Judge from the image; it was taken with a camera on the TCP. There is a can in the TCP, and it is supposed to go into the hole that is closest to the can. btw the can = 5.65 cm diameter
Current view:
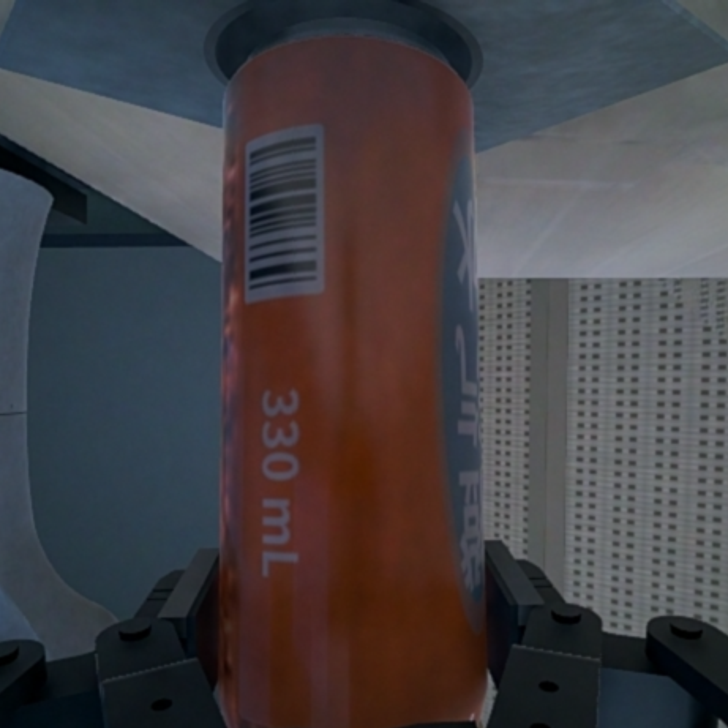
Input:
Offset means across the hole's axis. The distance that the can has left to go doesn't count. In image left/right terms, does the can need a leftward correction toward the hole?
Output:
Yes

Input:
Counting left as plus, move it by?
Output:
1.0 mm

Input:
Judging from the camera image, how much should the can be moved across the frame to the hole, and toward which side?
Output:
1.0 mm toward the left

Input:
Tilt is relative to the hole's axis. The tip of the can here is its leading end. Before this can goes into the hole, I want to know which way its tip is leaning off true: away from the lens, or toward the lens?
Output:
Away from the lens

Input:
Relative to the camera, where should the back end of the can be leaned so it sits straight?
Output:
Away from the camera
